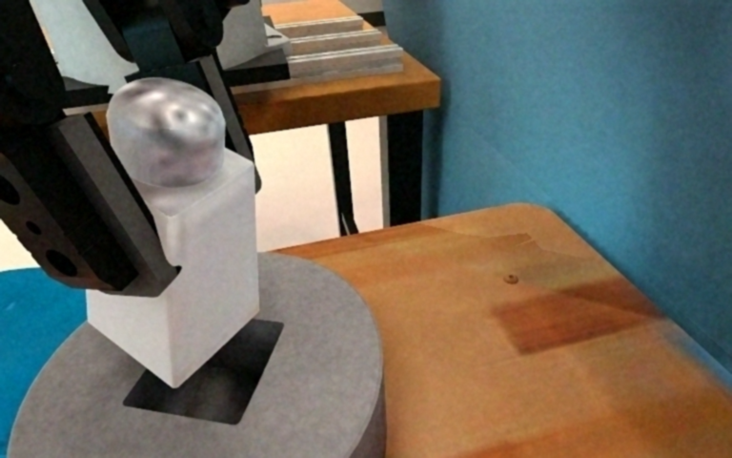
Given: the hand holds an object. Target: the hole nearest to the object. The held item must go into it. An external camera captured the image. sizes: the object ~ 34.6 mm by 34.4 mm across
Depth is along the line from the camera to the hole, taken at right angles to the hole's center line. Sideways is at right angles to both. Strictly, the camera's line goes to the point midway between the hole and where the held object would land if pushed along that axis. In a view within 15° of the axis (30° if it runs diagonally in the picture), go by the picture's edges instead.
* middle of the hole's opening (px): [209, 360]
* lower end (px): [179, 316]
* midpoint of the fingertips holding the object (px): [177, 214]
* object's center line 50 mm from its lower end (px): [171, 186]
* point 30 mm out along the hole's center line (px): [178, 288]
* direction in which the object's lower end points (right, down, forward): [-0.24, 0.73, 0.64]
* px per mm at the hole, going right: 3.7
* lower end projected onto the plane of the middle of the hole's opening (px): [189, 337]
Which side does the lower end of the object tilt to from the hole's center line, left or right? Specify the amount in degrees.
left, 11°
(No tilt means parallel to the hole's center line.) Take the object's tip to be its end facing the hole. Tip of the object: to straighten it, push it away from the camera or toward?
Toward
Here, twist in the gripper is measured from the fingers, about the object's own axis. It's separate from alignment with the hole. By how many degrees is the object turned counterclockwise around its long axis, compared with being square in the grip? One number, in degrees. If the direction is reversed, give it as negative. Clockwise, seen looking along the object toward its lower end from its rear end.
-12
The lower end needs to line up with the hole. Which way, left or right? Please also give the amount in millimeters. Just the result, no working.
right, 3 mm
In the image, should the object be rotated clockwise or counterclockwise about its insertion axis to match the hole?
counterclockwise
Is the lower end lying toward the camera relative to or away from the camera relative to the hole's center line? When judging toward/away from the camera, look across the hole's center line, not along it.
away
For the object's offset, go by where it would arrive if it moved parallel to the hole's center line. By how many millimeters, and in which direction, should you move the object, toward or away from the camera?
13 mm toward the camera
